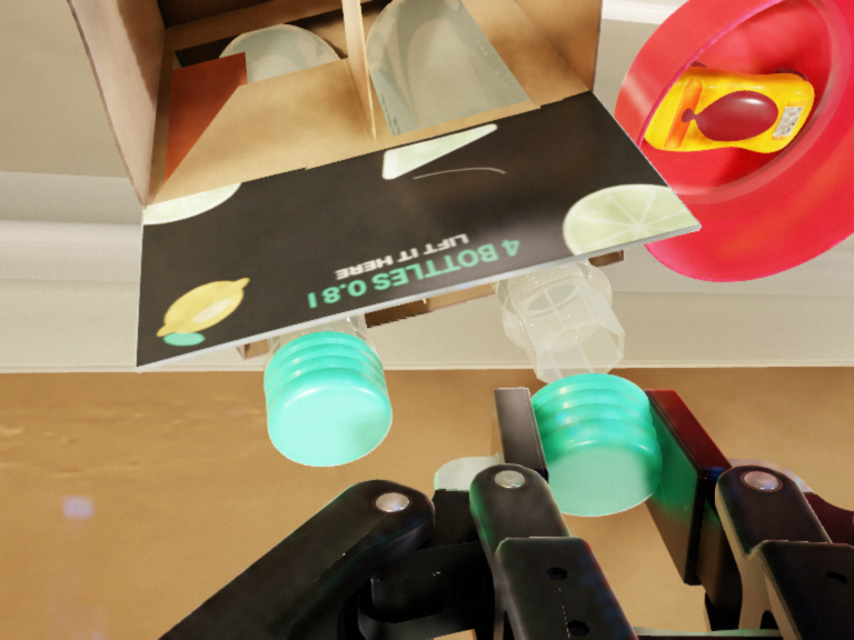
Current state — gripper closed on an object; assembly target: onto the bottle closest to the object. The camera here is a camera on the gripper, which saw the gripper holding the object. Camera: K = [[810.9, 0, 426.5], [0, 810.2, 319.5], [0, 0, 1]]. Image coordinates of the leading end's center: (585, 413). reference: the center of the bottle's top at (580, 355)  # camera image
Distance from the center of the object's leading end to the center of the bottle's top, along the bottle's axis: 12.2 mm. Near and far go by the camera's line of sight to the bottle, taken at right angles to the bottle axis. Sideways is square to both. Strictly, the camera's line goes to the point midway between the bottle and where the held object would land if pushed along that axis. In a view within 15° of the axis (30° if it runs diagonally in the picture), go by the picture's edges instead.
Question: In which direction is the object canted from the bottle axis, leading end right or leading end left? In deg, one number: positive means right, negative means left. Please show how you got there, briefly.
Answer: Leading end at (585, 413)
10 mm back along its center line: (591, 453)
If it were straight, that would be at (602, 450)
The difference has a component of 10.8 px left
At about 5.19 px/mm, that's 10.8 / 5.19 = 2.1 mm
Its back end leans asin(2.1 / 10) = 12° that way, so its leading end points right
Answer: +12
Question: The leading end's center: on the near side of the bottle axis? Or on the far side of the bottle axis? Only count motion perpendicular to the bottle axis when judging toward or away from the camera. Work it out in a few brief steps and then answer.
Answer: Leading end at (585, 413), bottle at (580, 355)
Gap along the axis ≈ 12.2 mm
Pushed straight on, it lands at (565, 372)
Its miss has a component of 8.8 px to the far side
Scale that way ≈ 3.12 px/mm
Offset = 8.8 / 3.12 = 2.8 mm
Answer: Far side
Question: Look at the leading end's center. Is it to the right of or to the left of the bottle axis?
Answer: Left
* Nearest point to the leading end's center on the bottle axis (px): (601, 396)
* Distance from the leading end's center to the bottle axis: 5.2 mm
